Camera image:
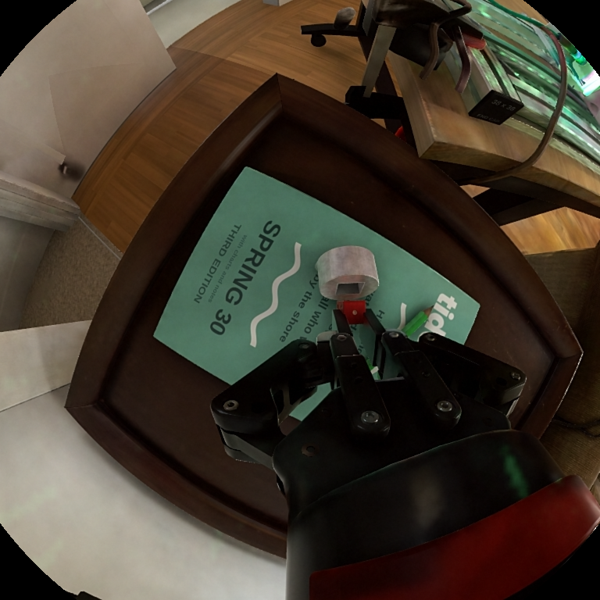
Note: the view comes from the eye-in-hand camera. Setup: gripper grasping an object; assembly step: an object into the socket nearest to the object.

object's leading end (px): [350, 300]
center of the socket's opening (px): [349, 288]
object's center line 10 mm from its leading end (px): [351, 316]
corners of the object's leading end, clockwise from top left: [336, 301], [343, 300], [365, 300], [357, 300]
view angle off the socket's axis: 66°
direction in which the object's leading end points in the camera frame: [-0.03, -1.00, 0.01]
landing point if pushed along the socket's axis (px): [349, 294]
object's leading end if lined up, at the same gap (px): [350, 295]

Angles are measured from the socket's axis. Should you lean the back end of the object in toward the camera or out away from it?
toward

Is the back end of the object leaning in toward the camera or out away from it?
away

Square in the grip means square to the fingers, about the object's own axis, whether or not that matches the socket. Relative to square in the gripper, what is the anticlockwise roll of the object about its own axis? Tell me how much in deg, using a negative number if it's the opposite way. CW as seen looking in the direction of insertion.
-10

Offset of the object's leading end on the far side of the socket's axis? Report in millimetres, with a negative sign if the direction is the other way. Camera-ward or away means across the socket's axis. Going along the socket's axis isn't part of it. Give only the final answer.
+9

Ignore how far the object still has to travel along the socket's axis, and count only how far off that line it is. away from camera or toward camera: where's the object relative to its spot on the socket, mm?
away from camera, 9 mm

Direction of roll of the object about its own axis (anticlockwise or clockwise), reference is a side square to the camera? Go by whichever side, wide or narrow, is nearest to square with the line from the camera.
clockwise

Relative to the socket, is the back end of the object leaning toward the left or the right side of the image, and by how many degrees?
Toward the left side, 5 degrees

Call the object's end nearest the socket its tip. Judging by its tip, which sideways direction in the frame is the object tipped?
Right

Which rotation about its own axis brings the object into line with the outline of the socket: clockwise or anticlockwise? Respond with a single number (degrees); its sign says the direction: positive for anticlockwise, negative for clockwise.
+10

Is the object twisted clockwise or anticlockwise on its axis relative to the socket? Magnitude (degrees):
10° clockwise
